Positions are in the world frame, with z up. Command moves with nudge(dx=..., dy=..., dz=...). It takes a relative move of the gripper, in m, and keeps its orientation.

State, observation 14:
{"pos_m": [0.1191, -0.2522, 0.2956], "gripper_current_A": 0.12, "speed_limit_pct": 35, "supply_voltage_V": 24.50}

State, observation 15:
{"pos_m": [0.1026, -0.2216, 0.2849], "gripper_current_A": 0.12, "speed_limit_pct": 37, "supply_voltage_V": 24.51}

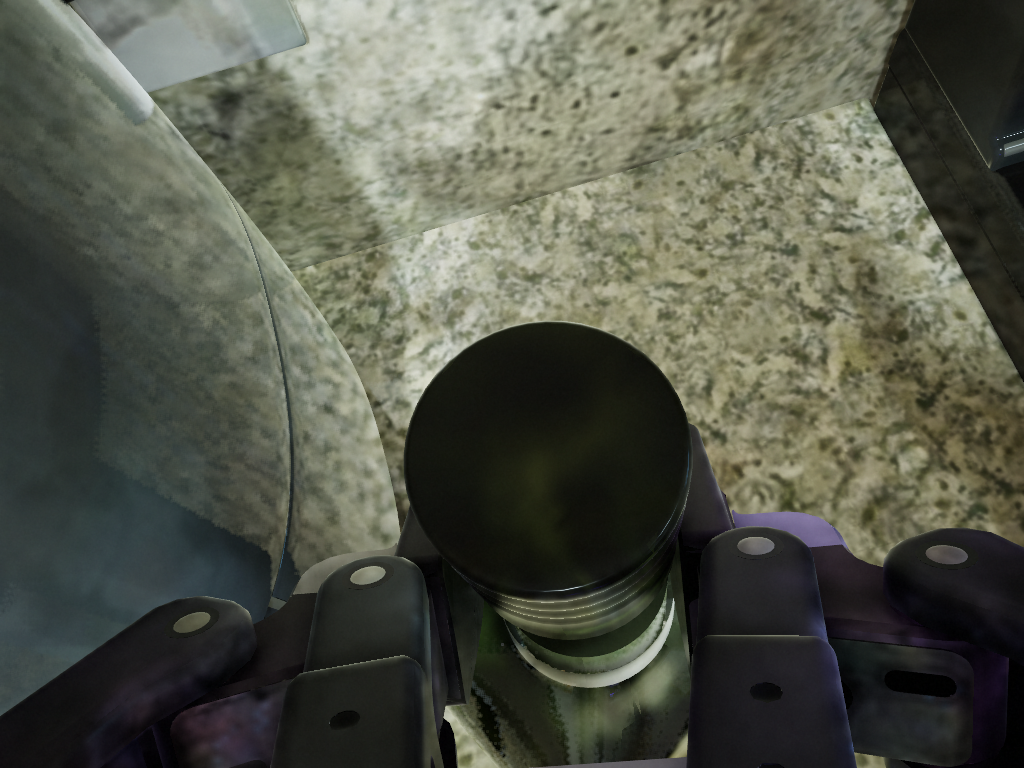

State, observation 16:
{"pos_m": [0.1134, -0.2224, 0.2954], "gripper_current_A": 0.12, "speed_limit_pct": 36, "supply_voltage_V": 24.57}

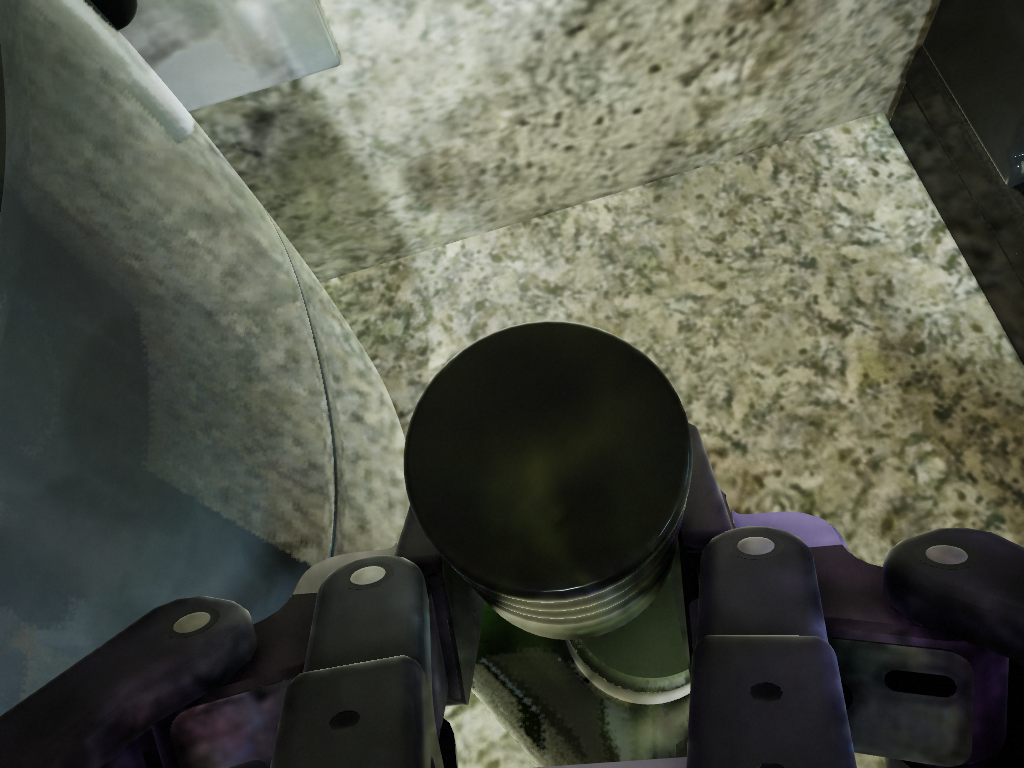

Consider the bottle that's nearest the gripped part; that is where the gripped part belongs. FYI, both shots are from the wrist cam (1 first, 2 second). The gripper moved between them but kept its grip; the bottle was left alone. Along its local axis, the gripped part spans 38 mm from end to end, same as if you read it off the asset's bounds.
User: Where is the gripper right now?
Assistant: [0.1134, -0.2224, 0.2954]

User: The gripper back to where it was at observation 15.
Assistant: nudge(dx=-0.0108, dy=0.0008, dz=-0.0105)

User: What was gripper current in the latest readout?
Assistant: 0.12 A
